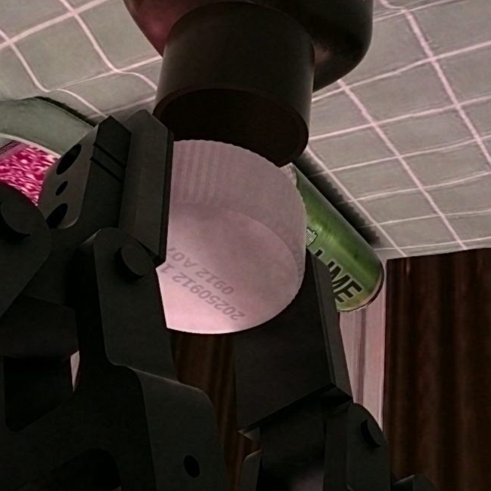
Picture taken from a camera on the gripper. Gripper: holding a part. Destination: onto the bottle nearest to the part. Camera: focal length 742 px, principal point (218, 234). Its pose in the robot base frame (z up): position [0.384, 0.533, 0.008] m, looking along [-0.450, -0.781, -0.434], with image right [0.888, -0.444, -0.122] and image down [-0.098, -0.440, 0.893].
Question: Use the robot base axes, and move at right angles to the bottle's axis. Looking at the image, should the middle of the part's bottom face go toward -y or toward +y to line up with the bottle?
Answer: -y
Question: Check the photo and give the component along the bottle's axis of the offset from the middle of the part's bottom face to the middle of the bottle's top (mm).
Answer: 21.0 mm
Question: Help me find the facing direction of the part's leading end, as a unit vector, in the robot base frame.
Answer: [-0.15, -0.25, -0.96]
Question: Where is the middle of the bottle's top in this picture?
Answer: (229, 132)
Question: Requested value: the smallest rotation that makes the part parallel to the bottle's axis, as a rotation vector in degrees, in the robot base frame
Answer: [14, -9, 0]
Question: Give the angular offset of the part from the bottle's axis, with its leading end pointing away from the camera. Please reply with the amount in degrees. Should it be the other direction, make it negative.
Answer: 17
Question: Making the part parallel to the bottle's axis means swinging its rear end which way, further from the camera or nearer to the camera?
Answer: Further
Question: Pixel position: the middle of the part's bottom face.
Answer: (205, 216)
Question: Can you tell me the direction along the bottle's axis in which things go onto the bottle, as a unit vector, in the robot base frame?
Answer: [0.00, 0.00, -1.00]
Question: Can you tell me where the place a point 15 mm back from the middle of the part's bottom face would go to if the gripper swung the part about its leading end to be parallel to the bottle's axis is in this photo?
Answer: (195, 283)
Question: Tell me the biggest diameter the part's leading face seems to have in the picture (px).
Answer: 203 px
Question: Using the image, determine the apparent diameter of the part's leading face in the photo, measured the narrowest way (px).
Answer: 140 px
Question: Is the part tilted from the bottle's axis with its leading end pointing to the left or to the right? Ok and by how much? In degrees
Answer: 0°
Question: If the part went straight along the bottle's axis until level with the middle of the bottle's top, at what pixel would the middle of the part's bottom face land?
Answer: (217, 131)
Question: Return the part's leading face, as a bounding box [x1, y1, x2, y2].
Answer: [105, 138, 306, 280]
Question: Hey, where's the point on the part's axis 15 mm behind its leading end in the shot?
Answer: (197, 272)
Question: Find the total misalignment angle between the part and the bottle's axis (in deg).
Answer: 17°
